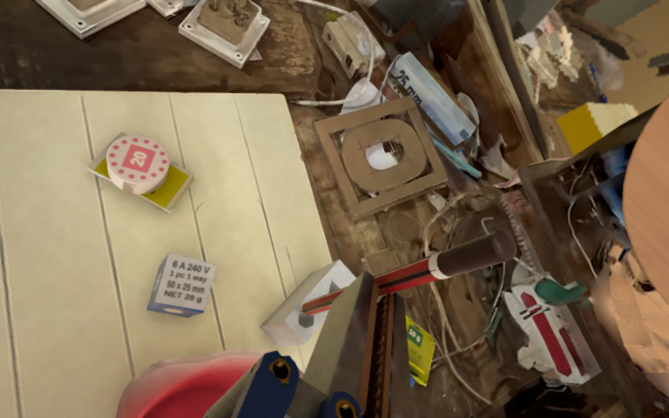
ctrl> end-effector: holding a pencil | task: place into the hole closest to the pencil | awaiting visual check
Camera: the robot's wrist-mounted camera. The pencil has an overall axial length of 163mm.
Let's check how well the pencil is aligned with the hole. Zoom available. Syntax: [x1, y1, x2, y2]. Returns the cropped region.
[250, 270, 350, 370]
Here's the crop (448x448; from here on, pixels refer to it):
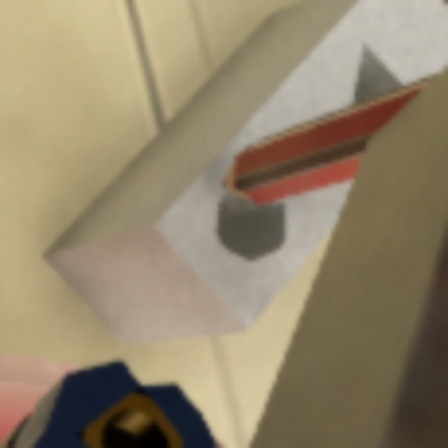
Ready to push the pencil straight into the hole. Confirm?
Not yet. Swing the pencil's rear end 4 degrees away from the camera, pivoting on its leading end. Shift the pencil 5.5 mm down in the image and 3.3 mm away from the camera. Then push it straight in.
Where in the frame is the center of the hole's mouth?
[252, 220]
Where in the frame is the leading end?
[223, 184]
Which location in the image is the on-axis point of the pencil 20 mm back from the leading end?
[273, 168]
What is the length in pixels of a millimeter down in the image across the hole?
7.6
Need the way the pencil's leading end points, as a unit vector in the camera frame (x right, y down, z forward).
[-0.39, 0.33, 0.86]
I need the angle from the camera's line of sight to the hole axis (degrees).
24
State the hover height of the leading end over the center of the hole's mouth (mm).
0.9
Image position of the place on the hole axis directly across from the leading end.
[254, 219]
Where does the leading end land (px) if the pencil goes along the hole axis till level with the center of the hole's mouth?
[221, 185]
